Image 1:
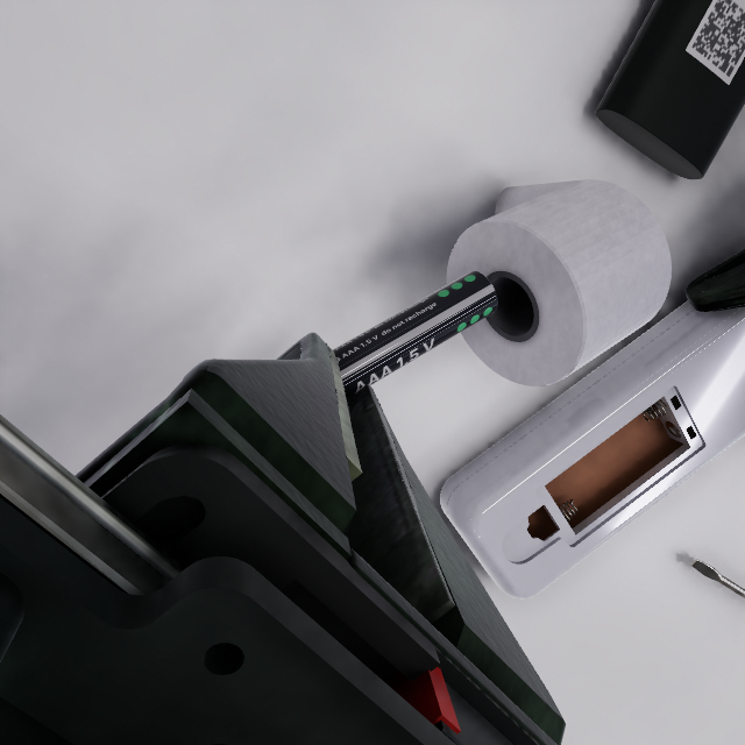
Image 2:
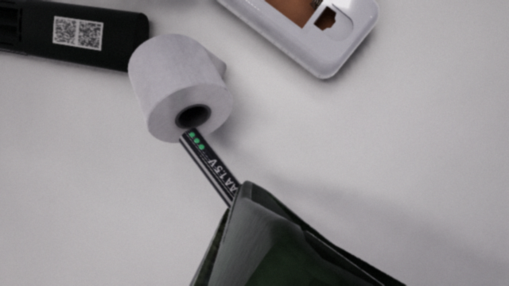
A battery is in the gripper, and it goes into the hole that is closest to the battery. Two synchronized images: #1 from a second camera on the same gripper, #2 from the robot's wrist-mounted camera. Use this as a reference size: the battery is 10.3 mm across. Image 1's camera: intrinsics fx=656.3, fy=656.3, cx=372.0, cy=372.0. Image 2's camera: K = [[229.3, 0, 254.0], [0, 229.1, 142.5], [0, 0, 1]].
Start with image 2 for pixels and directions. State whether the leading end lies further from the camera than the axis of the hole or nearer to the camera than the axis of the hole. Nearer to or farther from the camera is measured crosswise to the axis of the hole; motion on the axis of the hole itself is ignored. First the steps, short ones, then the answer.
Image 2: leading end at (188, 134), hole at (193, 117)
Image 1: leading end at (484, 290), hole at (508, 307)
Let g be the gap along the axis, d the offset away from image 2's camera, and s the offset to the right in image 2
s ≈ -5.5 mm
In image 2 it looks 6.2 mm out along the axis: 0.81 g + 0.58 d + 0.02 s = 6.2
In image 1 it looks -5.7 mm across the axis (down is positive): -0.73 d + 0.68 s = -5.7
Solving: g = 5.9 mm, d = 2.7 mm
Answer: further

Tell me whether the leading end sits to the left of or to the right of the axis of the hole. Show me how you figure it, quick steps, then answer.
Leading end at (188, 134), hole at (193, 117)
Gap along the axis ≈ 5.8 mm
Pushed straight in, it lands at (183, 124)
Its miss has a component of 12.2 px to the left
Scale that way ≈ 2.21 px/mm
Offset = 12.2 / 2.21 = 5.5 mm
Answer: left

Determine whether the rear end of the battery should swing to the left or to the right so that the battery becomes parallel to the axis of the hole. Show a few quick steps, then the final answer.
Leading end at (188, 134)
30 mm back along its center line: (227, 186)
If it were straight, that would be at (213, 192)
The difference has a component of 15.5 px to the right
At about 2.45 px/mm, that's 15.5 / 2.45 = 6.3 mm
Its rear end leans asin(6.3 / 30) = 12° that way, so its leading end points to the left
Answer: left

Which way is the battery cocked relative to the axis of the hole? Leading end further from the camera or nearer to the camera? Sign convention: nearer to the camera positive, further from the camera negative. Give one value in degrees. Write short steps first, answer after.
If it were straight, the battery would be seen about 58° from end-on
It's seen about 67° from end-on
Its rear end leans 67 - 58 = 9° further from the camera, so its leading end points nearer to the camera
Answer: 9
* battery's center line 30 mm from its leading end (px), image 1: (370, 356)
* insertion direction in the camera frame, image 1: [0.77, -0.41, 0.50]
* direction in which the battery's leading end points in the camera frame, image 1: [0.83, -0.49, 0.26]
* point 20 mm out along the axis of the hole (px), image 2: (210, 152)
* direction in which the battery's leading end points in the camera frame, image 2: [-0.63, -0.75, 0.21]
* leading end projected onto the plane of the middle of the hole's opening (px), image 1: (502, 281)

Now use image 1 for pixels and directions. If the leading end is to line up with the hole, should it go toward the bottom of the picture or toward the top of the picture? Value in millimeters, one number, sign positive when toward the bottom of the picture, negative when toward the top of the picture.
5.8

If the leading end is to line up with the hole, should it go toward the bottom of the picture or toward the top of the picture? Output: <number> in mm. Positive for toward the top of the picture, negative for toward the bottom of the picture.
-5.8
